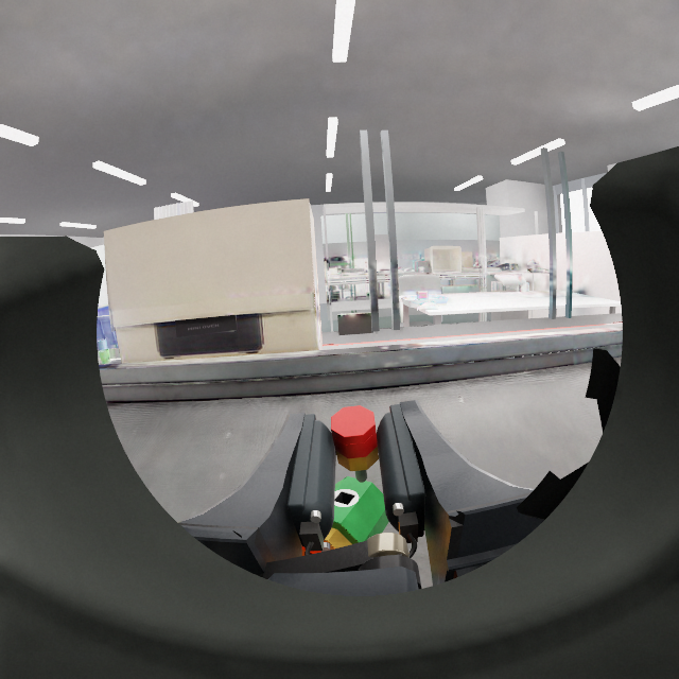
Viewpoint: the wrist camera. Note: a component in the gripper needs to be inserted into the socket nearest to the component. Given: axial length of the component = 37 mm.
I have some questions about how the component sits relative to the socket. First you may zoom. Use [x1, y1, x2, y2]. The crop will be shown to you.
[330, 400, 450, 520]
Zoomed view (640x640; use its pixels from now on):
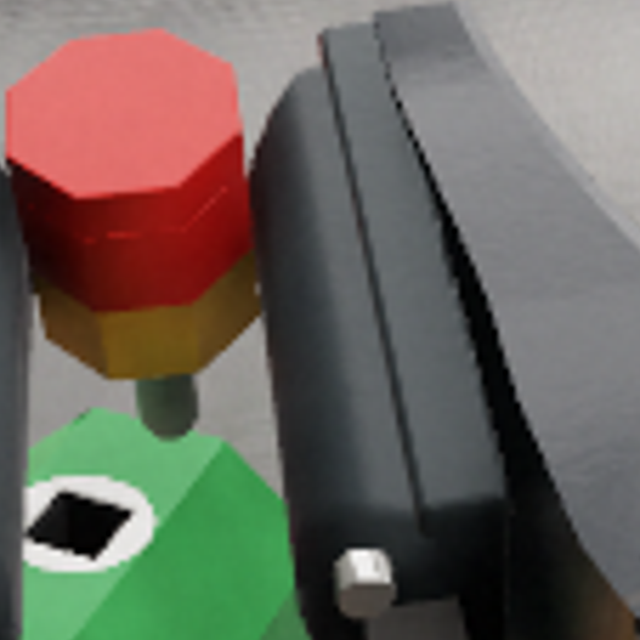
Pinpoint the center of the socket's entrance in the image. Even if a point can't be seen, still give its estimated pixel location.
(77, 522)
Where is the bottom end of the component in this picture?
(171, 425)
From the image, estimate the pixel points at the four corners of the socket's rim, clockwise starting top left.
(62, 490), (131, 510), (93, 555), (23, 534)
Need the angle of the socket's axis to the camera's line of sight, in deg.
50 deg
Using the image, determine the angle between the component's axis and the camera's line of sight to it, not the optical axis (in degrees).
36 deg
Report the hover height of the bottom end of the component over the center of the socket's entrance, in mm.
9.9 mm
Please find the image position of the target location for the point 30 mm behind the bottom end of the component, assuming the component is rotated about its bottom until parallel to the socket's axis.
(158, 104)
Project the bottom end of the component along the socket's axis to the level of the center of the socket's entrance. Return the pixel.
(174, 516)
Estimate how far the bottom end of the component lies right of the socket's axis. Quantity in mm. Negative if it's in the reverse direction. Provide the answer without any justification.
8.2
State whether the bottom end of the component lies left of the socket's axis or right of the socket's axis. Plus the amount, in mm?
right, 8.2 mm
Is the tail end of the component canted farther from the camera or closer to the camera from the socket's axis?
closer
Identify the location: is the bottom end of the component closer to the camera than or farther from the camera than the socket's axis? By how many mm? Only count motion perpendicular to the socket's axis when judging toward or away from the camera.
farther, 0.1 mm
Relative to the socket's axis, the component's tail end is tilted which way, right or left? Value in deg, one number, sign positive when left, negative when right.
5
